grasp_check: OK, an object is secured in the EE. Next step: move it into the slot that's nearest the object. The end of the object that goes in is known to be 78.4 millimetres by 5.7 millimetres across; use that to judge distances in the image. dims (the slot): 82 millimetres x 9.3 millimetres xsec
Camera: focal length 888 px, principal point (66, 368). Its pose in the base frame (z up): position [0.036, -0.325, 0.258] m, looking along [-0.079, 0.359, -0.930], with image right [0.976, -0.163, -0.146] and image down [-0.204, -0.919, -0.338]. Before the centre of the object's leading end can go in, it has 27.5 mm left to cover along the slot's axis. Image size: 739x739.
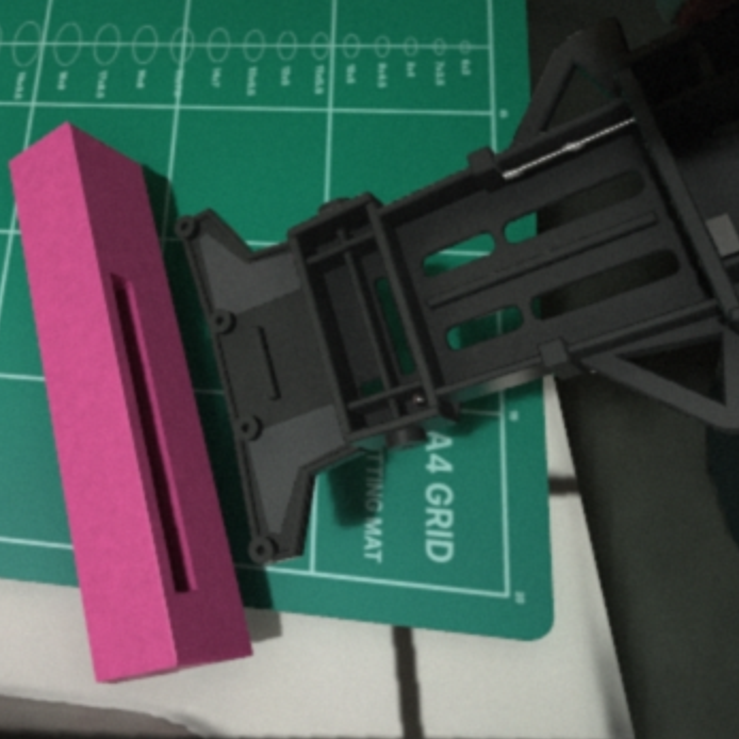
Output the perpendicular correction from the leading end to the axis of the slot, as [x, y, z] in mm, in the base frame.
[7.9, 2.1, -12.3]

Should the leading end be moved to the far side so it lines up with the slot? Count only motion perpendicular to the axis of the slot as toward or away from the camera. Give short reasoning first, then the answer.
Leading end at (216, 383), slot at (151, 423)
Gap along the axis ≈ 27.5 mm
Pushed straight in, it lands at (116, 424)
Its miss has a component of 32.3 px to the near side
Scale that way ≈ 2.23 px/mm
Offset = 32.3 / 2.23 = 14.5 mm
Final answer: Yes

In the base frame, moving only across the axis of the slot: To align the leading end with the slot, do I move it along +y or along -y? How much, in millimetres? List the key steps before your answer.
Move toward the bottom of the picture ≈ 3.0 mm, along [0.18, -0.94, -0.29]
Move to the far side ≈ 14.5 mm, along [0.51, 0.34, -0.79]
y: 3.0 × -0.94 + 14.5 × 0.34 = 2.1 mm
Final answer: 2.1 mm +y

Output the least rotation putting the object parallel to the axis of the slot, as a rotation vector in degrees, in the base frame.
[0, -1, 1]

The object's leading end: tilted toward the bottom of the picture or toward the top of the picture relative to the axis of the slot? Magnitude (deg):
1° up

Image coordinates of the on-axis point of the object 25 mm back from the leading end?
(322, 342)

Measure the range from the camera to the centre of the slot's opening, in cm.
21.9 cm

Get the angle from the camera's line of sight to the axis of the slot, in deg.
59

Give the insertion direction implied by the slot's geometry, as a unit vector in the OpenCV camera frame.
[-0.74, 0.35, 0.57]

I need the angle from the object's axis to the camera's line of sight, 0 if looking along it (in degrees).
64

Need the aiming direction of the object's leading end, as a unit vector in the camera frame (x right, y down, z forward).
[-0.75, 0.34, 0.57]

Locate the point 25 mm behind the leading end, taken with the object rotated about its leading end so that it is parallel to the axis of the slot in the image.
(321, 340)
